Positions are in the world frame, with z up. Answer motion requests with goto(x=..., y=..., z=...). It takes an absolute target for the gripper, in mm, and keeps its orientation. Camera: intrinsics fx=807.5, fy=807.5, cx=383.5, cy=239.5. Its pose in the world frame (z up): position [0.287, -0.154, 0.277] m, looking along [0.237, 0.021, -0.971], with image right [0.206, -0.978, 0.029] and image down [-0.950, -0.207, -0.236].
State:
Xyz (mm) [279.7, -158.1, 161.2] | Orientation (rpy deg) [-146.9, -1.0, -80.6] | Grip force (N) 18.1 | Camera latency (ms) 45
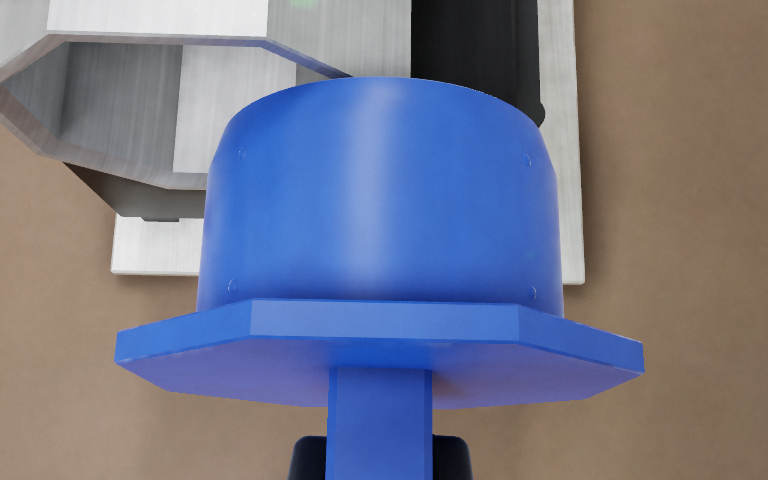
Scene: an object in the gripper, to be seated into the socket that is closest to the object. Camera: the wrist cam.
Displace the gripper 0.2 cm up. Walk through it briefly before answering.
Now at [279.7, -158.1, 161.2]
Move by [0.0, 0.0, 2.0]
x: 279.7 + 0.0 = 279.7
y: -158.1 + 0.0 = -158.1
z: 161.2 + 2.0 = 163.2
Final answer: goto(x=279.7, y=-158.1, z=163.2)
